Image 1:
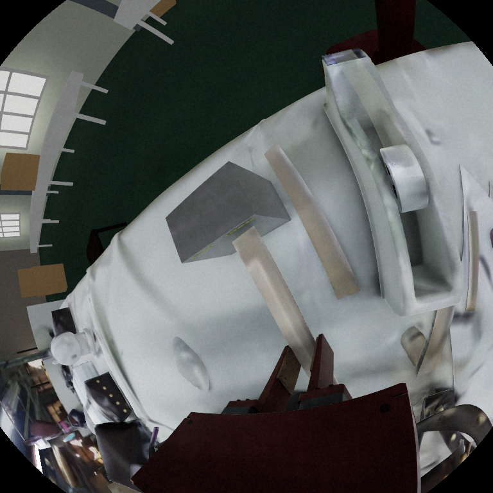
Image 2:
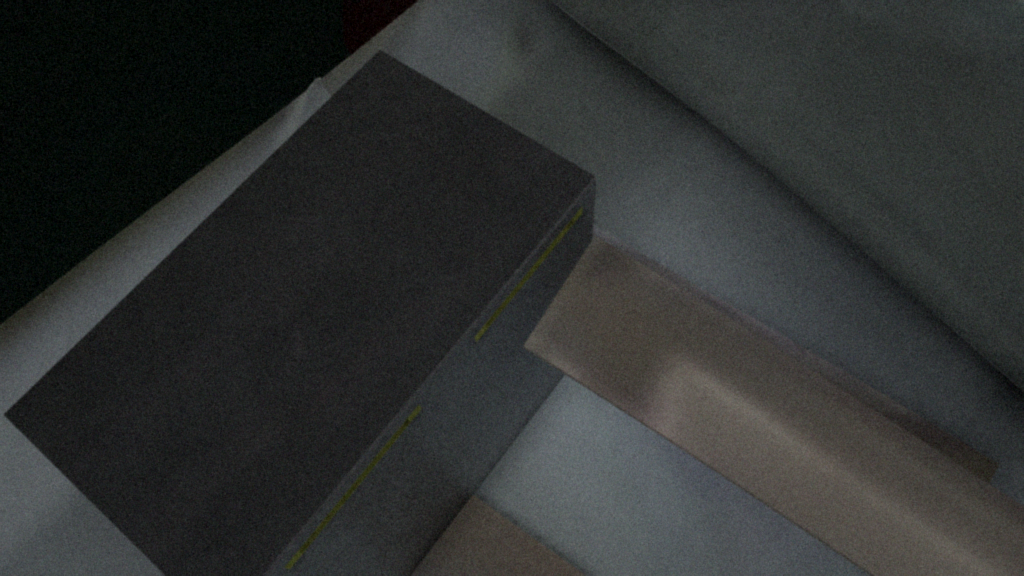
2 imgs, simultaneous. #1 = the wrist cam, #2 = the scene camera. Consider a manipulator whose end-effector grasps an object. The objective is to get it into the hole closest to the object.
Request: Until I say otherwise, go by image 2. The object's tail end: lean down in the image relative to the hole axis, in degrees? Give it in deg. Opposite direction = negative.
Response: -1

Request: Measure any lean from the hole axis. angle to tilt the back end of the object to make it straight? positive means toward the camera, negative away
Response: +5°

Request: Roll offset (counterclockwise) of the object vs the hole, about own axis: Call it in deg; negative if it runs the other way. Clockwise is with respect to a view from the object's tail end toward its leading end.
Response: -2

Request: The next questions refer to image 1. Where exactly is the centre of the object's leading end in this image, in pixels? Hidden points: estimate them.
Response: (242, 233)

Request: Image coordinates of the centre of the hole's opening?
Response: (239, 227)

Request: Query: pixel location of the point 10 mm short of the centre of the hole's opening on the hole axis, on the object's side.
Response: (244, 238)

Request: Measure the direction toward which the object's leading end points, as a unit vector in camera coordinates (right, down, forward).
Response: [-0.49, -0.86, 0.13]

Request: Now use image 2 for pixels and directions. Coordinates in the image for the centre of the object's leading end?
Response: (557, 288)

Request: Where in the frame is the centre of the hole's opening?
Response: (530, 272)

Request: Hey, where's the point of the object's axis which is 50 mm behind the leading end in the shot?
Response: (817, 450)

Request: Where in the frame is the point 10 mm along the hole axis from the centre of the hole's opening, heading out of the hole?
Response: (576, 302)

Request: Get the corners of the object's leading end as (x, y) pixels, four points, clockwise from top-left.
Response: (595, 235), (594, 238), (517, 344), (517, 341)

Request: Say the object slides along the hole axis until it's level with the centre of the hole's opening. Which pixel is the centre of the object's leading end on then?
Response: (531, 271)

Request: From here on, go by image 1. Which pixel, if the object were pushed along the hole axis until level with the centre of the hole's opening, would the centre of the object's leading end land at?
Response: (239, 227)
